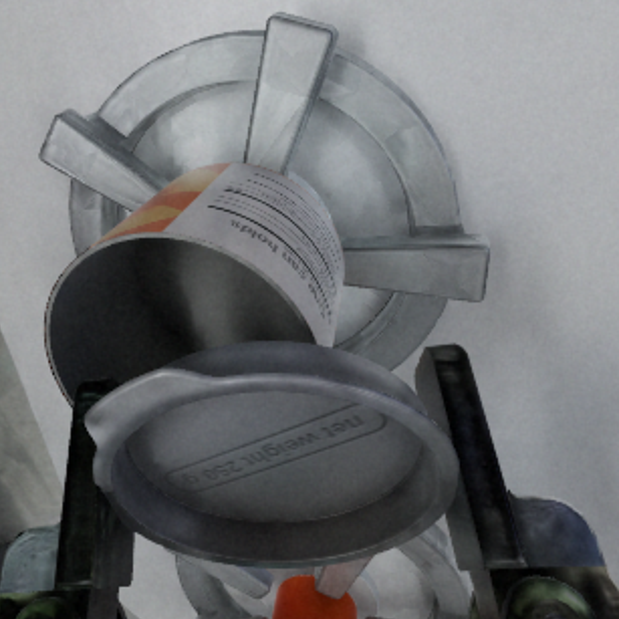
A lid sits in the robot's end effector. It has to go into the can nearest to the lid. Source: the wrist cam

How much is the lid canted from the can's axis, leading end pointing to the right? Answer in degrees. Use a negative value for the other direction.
-16

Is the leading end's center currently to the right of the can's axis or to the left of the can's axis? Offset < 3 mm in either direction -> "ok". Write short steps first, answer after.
Leading end at (271, 445), can at (176, 369)
Gap along the axis ≈ 9.9 mm
Pushed straight in, it lands at (279, 412)
Its miss has a component of 112.4 px to the right
Scale that way ≈ 4.66 px/mm
Offset = 112.4 / 4.66 = 24.1 mm
=> Right

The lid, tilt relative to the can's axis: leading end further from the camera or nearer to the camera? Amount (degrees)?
Nearer, 10°

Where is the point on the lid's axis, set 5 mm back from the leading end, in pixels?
(271, 469)

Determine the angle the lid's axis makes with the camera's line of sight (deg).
58°

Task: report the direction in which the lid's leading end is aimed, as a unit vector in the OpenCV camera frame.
[0.05, -0.62, 0.78]

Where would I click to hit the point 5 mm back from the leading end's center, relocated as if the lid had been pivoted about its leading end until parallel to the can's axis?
(266, 464)
